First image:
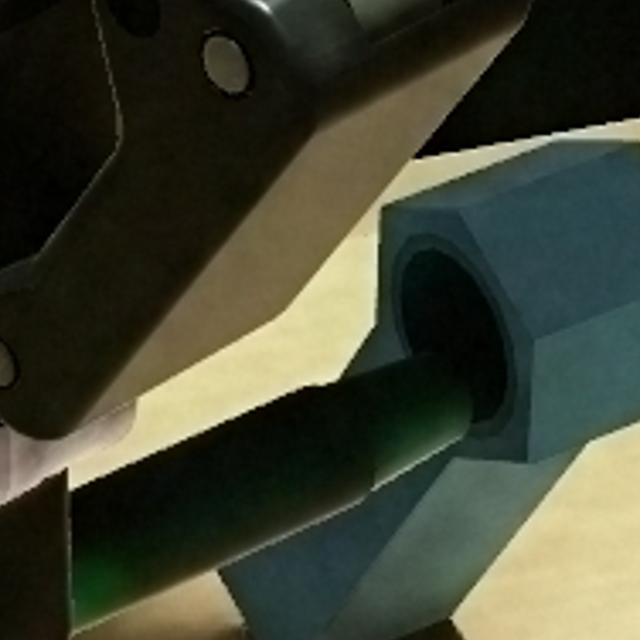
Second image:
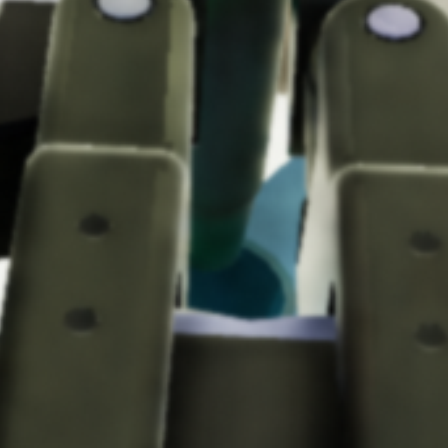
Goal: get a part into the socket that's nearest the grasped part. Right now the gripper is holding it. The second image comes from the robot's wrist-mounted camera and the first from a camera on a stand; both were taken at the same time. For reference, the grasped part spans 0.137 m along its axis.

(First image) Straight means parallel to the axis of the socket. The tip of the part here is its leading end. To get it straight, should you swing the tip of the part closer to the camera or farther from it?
closer
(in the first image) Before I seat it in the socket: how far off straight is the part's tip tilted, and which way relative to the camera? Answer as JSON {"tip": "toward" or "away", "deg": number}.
{"tip": "away", "deg": 9}
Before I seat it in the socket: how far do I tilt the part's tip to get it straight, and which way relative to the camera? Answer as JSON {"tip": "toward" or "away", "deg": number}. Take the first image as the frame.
{"tip": "toward", "deg": 9}
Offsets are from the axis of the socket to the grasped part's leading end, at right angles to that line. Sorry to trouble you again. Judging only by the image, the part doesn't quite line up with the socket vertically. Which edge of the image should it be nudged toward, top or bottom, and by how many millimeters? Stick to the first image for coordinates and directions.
Top, 4.7 mm
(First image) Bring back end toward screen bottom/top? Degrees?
Toward screen top, 2°
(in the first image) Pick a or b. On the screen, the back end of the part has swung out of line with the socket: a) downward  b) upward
a
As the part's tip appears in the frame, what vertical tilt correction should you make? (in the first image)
Tip tilted down
